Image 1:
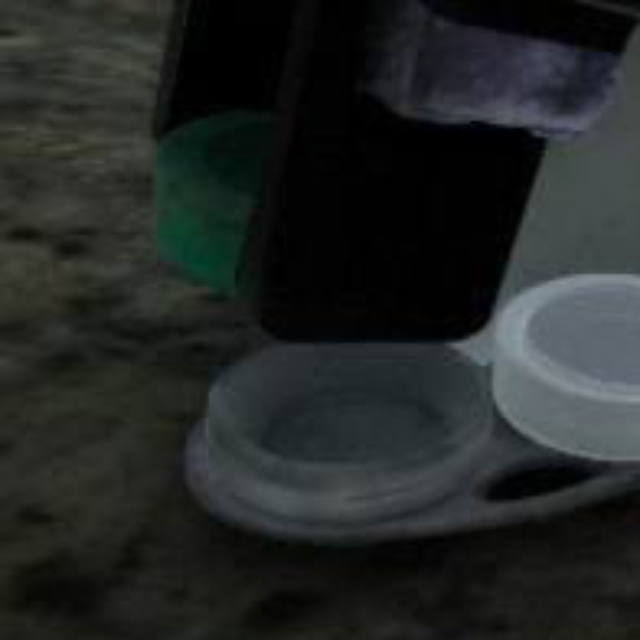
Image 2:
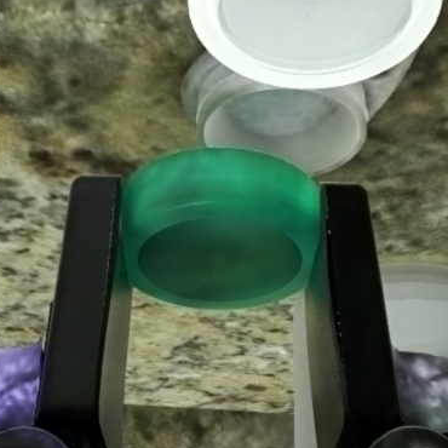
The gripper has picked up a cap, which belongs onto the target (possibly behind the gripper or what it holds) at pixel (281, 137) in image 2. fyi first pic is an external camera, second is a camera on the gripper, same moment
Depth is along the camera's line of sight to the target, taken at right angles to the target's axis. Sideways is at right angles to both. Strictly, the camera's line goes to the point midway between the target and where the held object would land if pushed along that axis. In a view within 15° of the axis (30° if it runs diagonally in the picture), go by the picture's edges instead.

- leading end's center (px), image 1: x=331, y=243
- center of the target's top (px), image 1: x=358, y=392
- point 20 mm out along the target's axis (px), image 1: x=357, y=233
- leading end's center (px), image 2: x=220, y=210
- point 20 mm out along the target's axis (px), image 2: x=282, y=251
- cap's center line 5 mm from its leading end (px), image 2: x=220, y=239
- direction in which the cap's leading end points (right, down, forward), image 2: [-0.01, -0.84, 0.55]
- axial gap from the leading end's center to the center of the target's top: 13.7 mm
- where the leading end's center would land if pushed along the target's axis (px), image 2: x=222, y=134
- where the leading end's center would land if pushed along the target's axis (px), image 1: x=333, y=347
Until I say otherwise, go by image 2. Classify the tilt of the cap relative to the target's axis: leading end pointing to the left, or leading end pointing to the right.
left
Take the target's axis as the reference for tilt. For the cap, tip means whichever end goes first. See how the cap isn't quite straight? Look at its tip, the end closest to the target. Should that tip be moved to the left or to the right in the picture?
Right
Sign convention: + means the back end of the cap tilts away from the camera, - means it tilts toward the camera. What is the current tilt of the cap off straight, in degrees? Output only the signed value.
-6
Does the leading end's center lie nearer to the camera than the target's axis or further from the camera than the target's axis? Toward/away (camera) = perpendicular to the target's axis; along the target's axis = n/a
nearer
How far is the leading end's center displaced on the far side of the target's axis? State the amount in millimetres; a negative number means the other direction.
-0.8
